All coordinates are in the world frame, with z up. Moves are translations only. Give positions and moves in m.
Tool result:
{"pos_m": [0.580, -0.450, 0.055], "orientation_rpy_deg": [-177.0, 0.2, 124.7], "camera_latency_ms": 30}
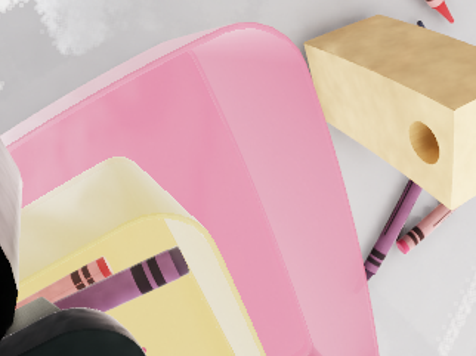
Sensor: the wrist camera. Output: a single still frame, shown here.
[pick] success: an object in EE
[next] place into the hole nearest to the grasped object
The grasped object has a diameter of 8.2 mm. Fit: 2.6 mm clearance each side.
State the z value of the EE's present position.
0.055 m
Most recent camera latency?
30 ms
